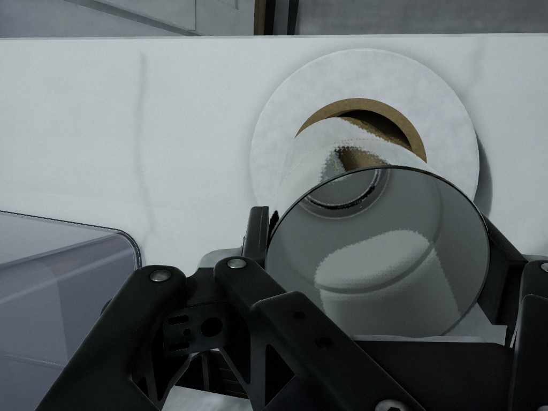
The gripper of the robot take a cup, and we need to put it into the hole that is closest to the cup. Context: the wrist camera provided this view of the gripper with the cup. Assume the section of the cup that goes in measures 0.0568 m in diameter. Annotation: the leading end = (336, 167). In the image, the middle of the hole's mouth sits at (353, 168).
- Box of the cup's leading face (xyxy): [287, 120, 384, 211]
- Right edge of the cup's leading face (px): (384, 164)
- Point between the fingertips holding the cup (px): (357, 223)
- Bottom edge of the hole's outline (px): (351, 226)
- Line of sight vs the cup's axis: 19.6 degrees
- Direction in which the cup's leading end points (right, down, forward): [0.00, -0.39, 0.92]
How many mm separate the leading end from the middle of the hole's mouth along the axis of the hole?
Unclear from nearly end-on: about 0 to 20 mm. A side view would settle it.
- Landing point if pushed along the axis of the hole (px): (342, 165)
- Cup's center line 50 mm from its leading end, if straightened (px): (304, 180)
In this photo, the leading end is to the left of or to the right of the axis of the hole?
Left
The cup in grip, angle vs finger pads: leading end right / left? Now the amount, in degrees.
0.0 degrees
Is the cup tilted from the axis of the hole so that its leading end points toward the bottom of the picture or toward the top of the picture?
Up
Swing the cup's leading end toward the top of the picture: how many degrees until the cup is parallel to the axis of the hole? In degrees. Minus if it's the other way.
-11.8
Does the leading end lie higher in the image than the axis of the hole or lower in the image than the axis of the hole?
Higher
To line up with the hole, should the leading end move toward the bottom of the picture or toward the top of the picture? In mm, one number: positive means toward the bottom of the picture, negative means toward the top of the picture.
2
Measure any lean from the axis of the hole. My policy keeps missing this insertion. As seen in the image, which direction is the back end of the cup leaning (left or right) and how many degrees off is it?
Right, 21.4 degrees
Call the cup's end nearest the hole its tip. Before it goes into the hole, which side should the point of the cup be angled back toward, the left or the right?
It should be angled back toward the right.
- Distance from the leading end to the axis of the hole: 6 mm
